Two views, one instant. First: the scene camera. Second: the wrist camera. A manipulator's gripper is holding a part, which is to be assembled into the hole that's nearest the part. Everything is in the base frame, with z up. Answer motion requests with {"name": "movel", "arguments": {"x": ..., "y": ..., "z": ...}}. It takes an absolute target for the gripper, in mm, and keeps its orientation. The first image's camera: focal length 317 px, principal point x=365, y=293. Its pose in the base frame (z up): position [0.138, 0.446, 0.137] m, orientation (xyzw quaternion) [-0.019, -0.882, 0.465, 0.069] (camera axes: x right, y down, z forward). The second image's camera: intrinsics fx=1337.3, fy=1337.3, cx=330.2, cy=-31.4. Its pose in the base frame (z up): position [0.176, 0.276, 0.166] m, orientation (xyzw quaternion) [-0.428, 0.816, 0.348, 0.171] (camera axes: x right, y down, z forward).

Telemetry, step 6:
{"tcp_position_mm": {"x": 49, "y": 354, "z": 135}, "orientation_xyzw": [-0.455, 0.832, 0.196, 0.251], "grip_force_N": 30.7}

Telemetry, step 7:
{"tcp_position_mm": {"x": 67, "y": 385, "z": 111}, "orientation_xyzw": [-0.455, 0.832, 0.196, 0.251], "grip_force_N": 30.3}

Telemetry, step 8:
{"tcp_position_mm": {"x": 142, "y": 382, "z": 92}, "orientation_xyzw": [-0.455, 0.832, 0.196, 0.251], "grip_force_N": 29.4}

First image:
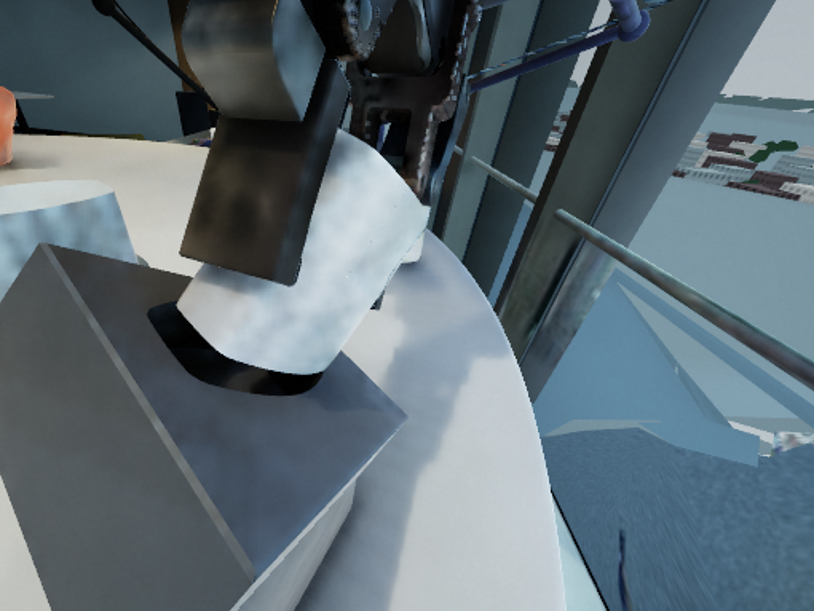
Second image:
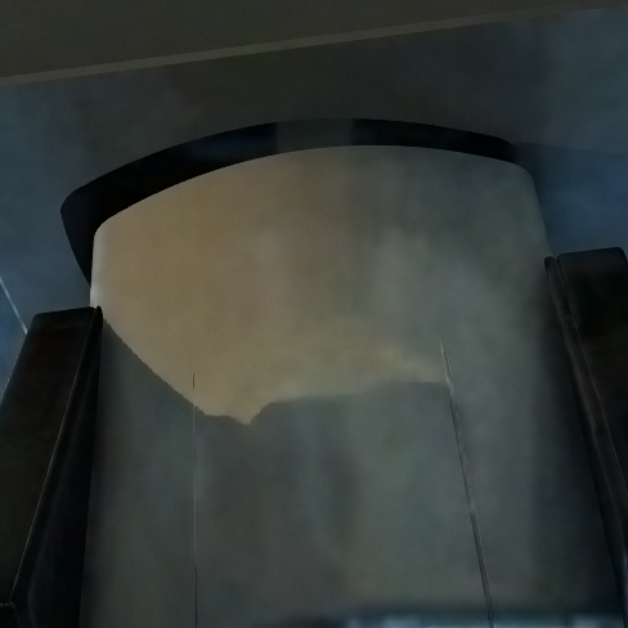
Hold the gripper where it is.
{"name": "movel", "arguments": {"x": 142, "y": 382, "z": 92}}
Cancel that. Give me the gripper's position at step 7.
{"x": 67, "y": 385, "z": 111}
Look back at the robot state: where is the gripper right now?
{"x": 142, "y": 382, "z": 92}
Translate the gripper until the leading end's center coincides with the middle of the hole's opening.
{"name": "movel", "arguments": {"x": 145, "y": 384, "z": 91}}
